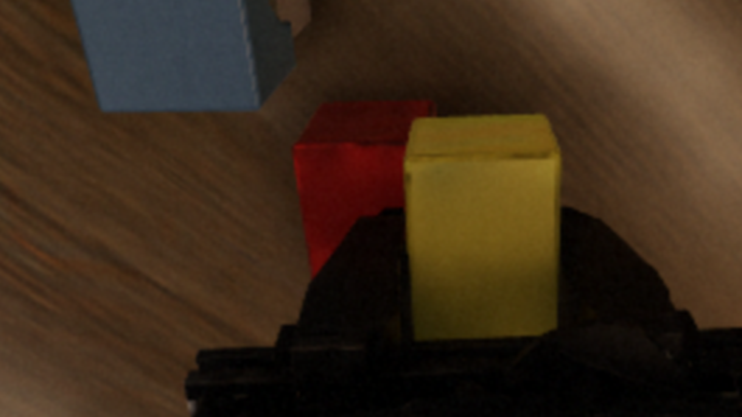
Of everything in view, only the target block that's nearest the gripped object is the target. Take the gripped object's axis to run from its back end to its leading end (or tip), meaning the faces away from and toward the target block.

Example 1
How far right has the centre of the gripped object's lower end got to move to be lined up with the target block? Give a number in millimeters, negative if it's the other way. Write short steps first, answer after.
Leading end at (480, 243), target block at (370, 260)
Gap along the axis ≈ 7.4 mm
Pushed straight on, it lands at (481, 229)
Its miss has a component of 103.6 px right
Scale that way ≈ 4.18 px/mm
Offset = 103.6 / 4.18 = 24.8 mm
Answer: -24.8

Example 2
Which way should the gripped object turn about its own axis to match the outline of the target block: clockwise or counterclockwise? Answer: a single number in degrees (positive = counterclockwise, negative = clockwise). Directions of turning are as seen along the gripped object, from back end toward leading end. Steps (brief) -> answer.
Across its leading end, its midline runs from (415, 245) to (544, 242)
Matched to the target block, that would run from (415, 246) to (544, 241)
So it's rolled about 1° clockwise
Answer: 1

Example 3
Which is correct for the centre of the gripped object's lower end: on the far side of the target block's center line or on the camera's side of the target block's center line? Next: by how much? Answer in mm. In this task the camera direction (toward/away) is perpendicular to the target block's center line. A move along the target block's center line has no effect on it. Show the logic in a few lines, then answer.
Leading end at (480, 243), target block at (370, 260)
Gap along the axis ≈ 7.4 mm
Pushed straight on, it lands at (481, 229)
Its miss has a component of 50.1 px towards the camera
Scale that way ≈ 3.65 px/mm
Offset = 50.1 / 3.65 = 13.7 mm
Answer: Camera's side, 13.7 mm

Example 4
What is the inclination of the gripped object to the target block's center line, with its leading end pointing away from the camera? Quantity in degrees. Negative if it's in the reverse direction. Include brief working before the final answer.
If it were straight, the gripped object would be seen about 28° from end-on
It's seen about 23° from end-on
Its back end leans 28 - 23 = 5° towards the camera, so its leading end points away from the camera
Answer: 5

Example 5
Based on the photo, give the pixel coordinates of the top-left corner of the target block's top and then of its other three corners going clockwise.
(288, 142), (426, 139), (441, 362), (322, 364)

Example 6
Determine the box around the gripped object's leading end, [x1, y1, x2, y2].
[409, 113, 547, 359]

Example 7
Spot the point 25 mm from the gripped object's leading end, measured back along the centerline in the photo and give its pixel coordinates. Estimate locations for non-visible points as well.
(485, 293)

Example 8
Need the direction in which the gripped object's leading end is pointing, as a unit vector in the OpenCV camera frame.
[-0.07, -0.39, 0.92]

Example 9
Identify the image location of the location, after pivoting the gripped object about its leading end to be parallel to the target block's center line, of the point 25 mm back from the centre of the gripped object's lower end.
(477, 302)
